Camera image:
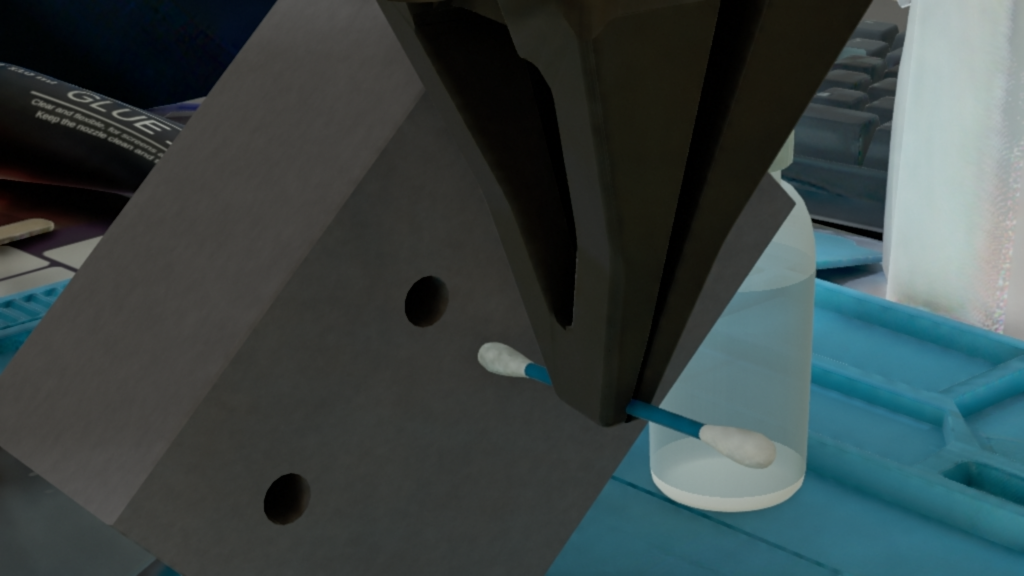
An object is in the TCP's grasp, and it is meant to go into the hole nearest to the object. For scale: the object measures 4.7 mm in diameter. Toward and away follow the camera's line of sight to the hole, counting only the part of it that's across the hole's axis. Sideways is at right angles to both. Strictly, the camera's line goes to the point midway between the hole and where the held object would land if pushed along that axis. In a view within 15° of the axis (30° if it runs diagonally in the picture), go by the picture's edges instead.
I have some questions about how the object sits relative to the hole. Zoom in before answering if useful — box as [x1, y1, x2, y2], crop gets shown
[240, 100, 660, 520]
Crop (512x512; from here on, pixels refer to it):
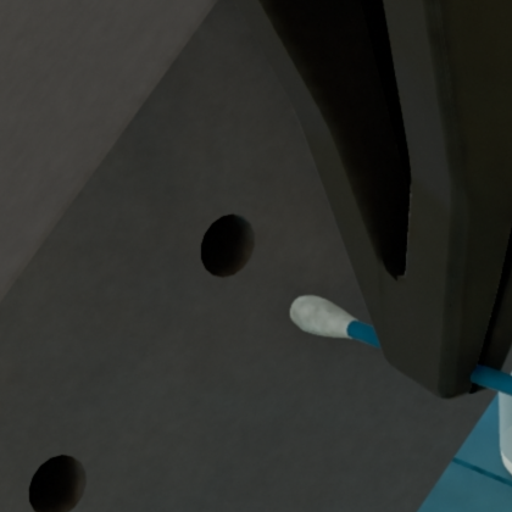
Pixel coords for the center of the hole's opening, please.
(227, 245)
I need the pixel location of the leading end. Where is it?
(298, 309)
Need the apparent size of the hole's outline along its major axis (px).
67 px
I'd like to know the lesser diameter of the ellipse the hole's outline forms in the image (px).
51 px
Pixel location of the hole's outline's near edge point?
(204, 234)
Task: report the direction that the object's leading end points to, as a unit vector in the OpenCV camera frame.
[-0.50, -0.15, 0.85]
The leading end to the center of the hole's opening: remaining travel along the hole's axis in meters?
0.0268 m
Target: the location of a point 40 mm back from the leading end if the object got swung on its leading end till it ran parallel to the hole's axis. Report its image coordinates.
(496, 403)
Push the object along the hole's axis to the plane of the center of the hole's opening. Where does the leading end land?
(183, 253)
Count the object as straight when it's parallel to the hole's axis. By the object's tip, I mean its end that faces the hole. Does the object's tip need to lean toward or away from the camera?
It needs to lean toward the camera.
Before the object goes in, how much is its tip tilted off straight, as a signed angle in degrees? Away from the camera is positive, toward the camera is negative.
+9.8°
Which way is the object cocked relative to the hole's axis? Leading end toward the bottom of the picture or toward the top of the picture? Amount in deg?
down, 3.0 degrees
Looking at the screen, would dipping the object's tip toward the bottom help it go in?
No
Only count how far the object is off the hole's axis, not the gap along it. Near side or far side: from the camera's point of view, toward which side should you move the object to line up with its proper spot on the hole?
Far side
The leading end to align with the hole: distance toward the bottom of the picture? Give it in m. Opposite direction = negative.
-0.0036
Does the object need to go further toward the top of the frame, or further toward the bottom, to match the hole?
Further toward the top
